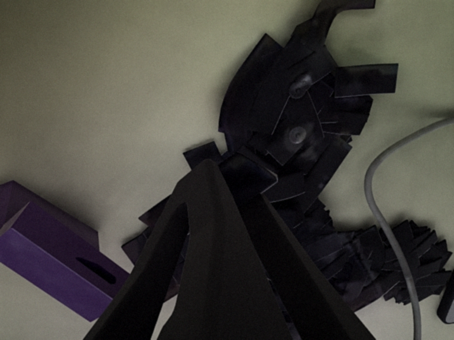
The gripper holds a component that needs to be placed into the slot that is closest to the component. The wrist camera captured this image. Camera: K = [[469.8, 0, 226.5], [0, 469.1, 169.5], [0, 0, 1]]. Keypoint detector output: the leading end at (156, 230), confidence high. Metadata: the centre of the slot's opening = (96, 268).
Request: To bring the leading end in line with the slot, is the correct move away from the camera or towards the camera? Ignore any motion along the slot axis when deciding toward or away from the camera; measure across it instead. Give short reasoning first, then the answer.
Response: Leading end at (156, 230), slot at (96, 268)
Gap along the axis ≈ 31.0 mm
Pushed straight in, it lands at (102, 265)
Its miss has a component of 6.3 px away from the camera
Scale that way ≈ 2.21 px/mm
Offset = 6.3 / 2.21 = 2.9 mm
Answer: towards
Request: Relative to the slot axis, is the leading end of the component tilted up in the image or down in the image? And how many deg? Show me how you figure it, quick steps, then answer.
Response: Leading end at (156, 230)
30 mm back along its center line: (218, 193)
If it were straight, that would be at (219, 189)
The difference has a component of 2.7 px down in the image
At about 3.34 px/mm, that's 2.7 / 3.34 = 0.8 mm
Its rear end leans asin(0.8 / 30) = 2° that way, so its leading end points up in the image
Answer: 2° up
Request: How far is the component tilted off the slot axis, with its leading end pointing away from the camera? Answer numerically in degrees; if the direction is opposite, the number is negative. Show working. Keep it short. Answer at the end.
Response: Leading end at (156, 230)
30 mm back along its center line: (218, 193)
If it were straight, that would be at (219, 189)
The difference has a component of 3.2 px towards the camera
At about 1.83 px/mm, that's 3.2 / 1.83 = 1.7 mm
Its rear end leans asin(1.7 / 30) = 3° that way, so its leading end points away from the camera
Answer: 3
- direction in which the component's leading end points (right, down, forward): [-0.70, 0.44, 0.56]
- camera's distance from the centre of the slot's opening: 18.0 cm
